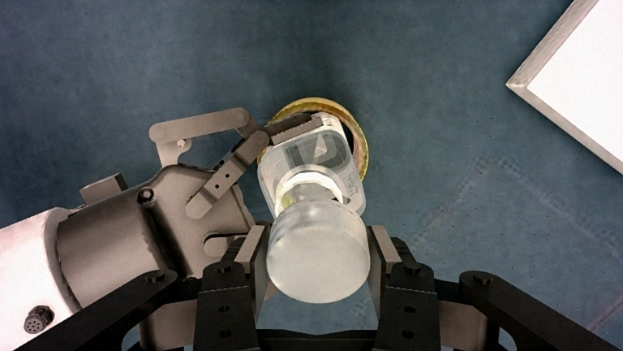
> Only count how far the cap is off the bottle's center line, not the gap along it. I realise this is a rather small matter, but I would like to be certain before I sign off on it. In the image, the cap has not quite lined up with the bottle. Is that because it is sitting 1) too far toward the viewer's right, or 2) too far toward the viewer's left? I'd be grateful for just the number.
1
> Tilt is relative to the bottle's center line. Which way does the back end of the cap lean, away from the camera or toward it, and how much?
Away from the camera, 14 degrees.
